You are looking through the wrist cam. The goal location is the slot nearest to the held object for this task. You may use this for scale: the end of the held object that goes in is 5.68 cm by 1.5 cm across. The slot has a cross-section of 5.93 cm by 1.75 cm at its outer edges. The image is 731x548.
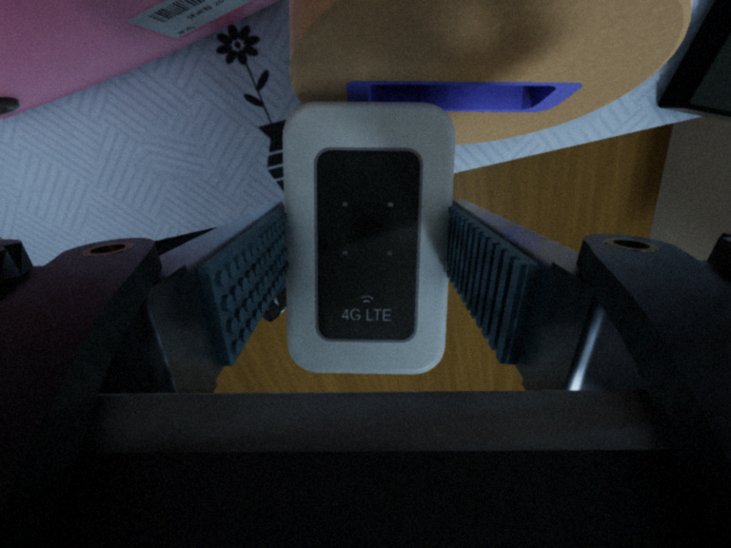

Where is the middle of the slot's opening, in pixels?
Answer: (455, 98)
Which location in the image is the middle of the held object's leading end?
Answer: (369, 108)
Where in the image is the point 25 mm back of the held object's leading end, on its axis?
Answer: (368, 184)
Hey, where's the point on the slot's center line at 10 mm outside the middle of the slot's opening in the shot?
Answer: (454, 129)
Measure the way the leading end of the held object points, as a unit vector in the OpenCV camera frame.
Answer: [0.01, -0.99, -0.13]
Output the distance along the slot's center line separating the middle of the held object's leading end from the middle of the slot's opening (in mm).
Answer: 3.8
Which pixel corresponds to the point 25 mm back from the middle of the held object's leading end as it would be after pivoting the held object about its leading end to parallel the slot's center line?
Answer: (367, 183)
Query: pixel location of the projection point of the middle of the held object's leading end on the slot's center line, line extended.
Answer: (455, 109)
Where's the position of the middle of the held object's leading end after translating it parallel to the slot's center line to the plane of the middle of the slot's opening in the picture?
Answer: (369, 96)
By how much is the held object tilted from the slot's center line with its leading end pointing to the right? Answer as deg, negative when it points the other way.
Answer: 0
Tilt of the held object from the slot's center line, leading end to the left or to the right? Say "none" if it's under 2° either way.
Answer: none
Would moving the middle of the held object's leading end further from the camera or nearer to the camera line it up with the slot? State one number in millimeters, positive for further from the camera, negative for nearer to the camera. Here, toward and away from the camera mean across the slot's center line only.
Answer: 4.2
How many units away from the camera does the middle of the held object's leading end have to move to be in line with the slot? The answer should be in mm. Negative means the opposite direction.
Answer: 4.2
